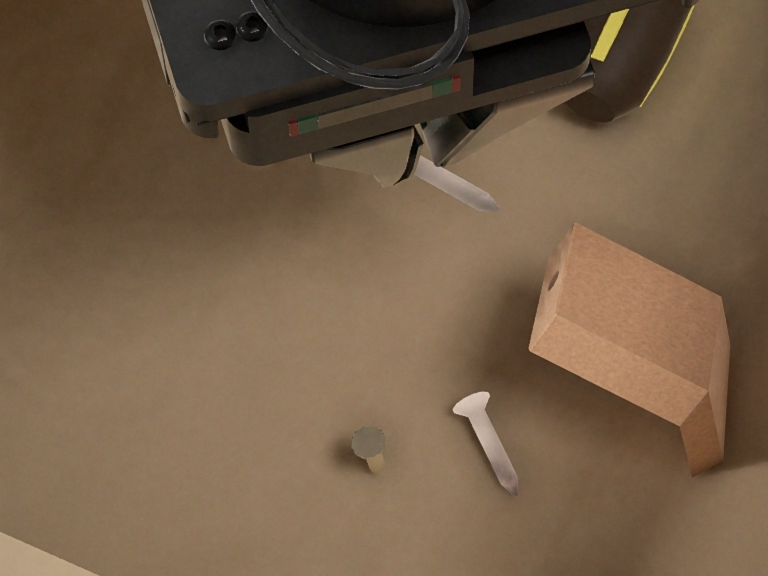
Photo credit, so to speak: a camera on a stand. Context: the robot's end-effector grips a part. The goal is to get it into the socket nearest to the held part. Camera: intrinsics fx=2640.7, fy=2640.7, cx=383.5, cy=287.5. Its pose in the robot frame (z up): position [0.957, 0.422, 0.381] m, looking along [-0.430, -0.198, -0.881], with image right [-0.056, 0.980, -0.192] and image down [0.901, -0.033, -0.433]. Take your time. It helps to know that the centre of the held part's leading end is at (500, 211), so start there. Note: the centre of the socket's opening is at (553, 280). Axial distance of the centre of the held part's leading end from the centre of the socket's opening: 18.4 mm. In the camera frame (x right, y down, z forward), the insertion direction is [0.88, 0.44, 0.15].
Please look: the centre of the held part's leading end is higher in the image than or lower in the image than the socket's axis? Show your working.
Leading end at (500, 211), socket at (553, 280)
Gap along the axis ≈ 18.4 mm
Pushed straight in, it lands at (574, 249)
Its miss has a component of 37.7 px toward the top of the picture
Scale that way ≈ 4.56 px/mm
Offset = 37.7 / 4.56 = 8.3 mm
Answer: Higher

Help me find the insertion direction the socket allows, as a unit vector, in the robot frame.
[0.28, 0.82, -0.49]

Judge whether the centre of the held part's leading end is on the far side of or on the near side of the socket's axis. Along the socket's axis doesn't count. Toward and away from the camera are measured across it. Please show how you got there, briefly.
Leading end at (500, 211), socket at (553, 280)
Gap along the axis ≈ 18.4 mm
Pushed straight in, it lands at (574, 249)
Its miss has a component of 4.0 px to the near side
Scale that way ≈ 0.94 px/mm
Offset = 4.0 / 0.94 = 4.3 mm
Answer: Near side

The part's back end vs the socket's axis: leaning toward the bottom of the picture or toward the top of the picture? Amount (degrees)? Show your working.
Leading end at (500, 211)
20 mm back along its center line: (420, 166)
If it were straight, that would be at (419, 170)
The difference has a component of 3.8 px toward the top of the picture
At about 4.6 px/mm, that's 3.8 / 4.6 = 0.8 mm
Its back end leans asin(0.8 / 20) = 2° that way, so its leading end points toward the bottom of the picture
Answer: 2° up

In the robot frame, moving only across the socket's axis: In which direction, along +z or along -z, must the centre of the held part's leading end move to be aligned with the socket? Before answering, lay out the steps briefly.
Move toward the bottom of the picture ≈ 8.3 mm, along [0.81, -0.48, -0.33]
Move to the far side ≈ 4.3 mm, along [-0.51, -0.31, -0.80]
z: 8.3 × -0.33 + 4.3 × -0.8 = -6.2 mm
Answer: -z

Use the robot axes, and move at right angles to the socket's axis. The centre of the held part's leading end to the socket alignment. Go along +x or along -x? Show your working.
Move toward the bottom of the picture ≈ 8.3 mm, along [0.81, -0.48, -0.33]
Move to the far side ≈ 4.3 mm, along [-0.51, -0.31, -0.80]
x: 8.3 × 0.81 + 4.3 × -0.51 = 4.5 mm
Answer: +x

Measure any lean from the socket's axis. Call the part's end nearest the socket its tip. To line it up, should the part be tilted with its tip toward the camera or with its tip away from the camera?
Tilt it 14° with its tip away from the camera.

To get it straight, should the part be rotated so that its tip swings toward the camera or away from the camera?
Away from the camera

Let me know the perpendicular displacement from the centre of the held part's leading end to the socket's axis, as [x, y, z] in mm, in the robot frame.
[4.5, -5.3, -6.2]
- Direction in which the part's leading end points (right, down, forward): [0.87, 0.49, -0.08]
